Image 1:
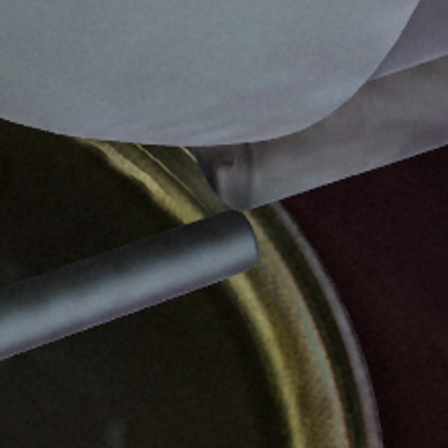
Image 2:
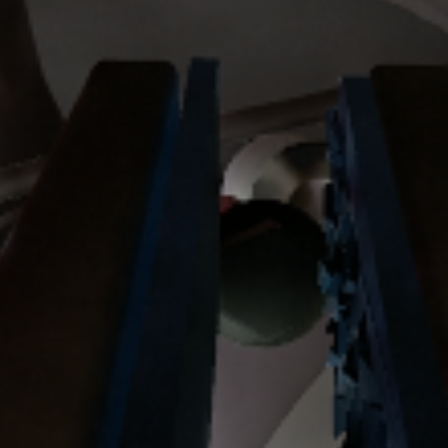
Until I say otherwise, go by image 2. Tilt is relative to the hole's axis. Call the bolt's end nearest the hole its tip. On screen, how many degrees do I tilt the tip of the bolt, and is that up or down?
2°, down
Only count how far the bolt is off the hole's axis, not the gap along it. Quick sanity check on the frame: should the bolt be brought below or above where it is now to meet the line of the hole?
Above
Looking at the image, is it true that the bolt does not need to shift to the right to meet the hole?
No
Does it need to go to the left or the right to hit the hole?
right
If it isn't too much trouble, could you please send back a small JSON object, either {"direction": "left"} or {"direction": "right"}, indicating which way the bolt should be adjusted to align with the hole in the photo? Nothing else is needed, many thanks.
{"direction": "right"}
